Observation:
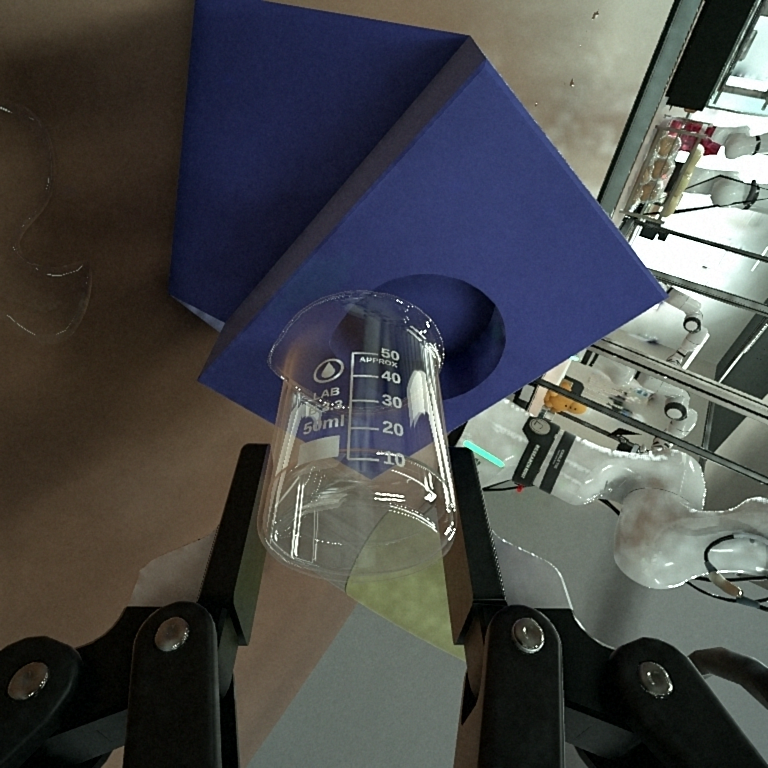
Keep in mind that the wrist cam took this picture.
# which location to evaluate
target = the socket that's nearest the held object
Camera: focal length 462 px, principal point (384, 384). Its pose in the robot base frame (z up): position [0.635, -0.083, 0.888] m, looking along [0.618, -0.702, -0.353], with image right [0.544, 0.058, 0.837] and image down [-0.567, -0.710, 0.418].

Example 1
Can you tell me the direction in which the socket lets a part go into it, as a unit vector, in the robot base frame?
[0.86, -0.02, -0.51]

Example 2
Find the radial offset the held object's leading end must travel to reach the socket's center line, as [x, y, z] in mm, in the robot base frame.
[9.2, 2.8, 15.4]

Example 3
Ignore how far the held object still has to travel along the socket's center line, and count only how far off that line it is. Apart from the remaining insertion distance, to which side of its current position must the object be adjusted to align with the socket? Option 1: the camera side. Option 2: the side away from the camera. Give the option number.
1

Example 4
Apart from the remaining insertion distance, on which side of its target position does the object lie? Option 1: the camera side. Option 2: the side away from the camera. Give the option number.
2

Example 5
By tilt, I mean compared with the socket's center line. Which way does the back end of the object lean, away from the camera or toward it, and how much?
Away from the camera, 2 degrees.

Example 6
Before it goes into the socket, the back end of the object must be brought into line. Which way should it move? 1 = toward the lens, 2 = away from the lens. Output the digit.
1

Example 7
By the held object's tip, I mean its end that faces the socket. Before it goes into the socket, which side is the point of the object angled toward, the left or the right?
It's angled toward the left.

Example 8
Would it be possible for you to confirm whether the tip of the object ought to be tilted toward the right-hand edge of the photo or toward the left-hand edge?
It ought to be tilted toward the right-hand edge.

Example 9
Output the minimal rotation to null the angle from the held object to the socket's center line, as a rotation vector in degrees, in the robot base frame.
[-1, -3, -2]

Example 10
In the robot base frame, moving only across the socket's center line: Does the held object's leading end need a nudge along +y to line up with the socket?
yes

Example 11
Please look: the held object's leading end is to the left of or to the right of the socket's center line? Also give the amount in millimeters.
18 mm left
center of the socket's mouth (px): (416, 344)
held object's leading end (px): (356, 355)
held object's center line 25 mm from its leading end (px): (353, 419)
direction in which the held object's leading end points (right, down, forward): [-0.02, -0.71, 0.70]
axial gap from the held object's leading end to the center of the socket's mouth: 4 mm
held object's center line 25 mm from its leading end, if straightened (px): (348, 416)
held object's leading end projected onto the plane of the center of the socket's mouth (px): (357, 347)
